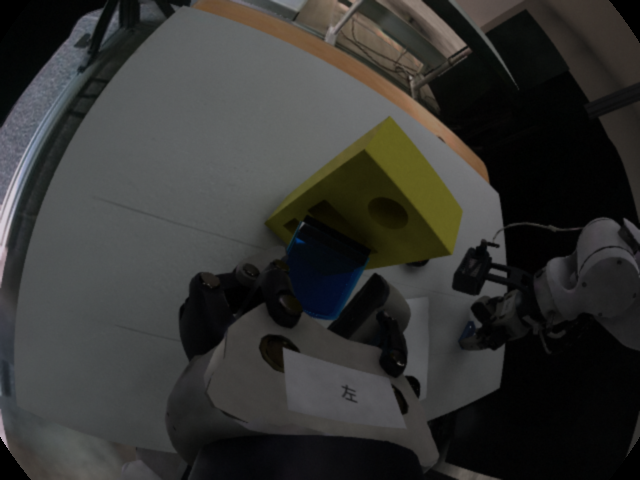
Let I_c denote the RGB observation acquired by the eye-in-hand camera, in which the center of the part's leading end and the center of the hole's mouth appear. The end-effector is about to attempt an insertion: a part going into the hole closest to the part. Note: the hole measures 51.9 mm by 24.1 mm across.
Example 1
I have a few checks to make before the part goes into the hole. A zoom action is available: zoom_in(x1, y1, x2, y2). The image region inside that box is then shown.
zoom_in(280, 170, 450, 340)
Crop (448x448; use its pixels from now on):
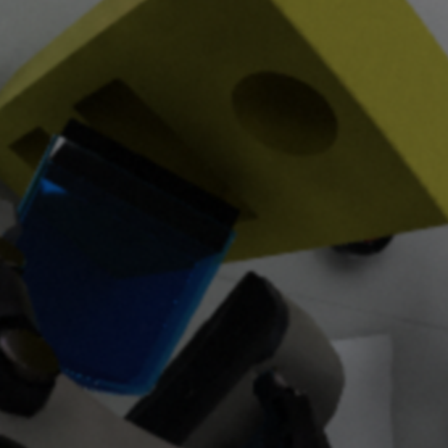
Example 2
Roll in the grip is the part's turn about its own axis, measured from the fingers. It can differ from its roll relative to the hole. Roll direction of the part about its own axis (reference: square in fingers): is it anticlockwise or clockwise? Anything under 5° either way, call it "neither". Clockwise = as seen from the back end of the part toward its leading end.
anticlockwise
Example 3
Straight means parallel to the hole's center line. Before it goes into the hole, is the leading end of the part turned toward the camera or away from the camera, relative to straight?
toward
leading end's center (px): [149, 170]
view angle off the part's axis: 71°
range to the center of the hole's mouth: 17.6 cm
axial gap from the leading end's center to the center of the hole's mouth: 6.7 mm
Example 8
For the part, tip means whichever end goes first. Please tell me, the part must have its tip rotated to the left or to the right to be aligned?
To the right.
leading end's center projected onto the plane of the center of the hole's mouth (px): [161, 151]
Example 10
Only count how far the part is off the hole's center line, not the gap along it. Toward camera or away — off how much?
3.0 mm toward the camera.
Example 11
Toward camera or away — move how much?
3.0 mm away from the camera.
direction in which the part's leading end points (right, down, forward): [0.45, -0.85, 0.28]
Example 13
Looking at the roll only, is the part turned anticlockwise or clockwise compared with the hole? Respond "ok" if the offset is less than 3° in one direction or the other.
anticlockwise
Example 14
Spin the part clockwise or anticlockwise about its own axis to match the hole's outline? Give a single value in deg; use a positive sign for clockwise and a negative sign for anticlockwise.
+18
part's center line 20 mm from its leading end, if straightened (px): [110, 232]
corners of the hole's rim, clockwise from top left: [70, 106], [118, 76], [260, 217], [202, 230]
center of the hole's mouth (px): [164, 161]
